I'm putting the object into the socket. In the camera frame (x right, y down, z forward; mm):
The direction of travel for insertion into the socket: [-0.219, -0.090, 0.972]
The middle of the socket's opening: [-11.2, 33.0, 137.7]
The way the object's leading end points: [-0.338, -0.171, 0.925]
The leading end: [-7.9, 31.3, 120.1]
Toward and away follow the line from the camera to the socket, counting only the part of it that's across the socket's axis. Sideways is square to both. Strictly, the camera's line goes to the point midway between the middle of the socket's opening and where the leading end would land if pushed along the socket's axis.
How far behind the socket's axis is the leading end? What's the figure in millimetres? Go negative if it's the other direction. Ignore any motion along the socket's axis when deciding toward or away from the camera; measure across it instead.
-3
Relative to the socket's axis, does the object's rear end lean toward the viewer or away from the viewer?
Away
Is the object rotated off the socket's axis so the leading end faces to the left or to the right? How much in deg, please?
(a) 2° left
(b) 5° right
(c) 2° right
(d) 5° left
d
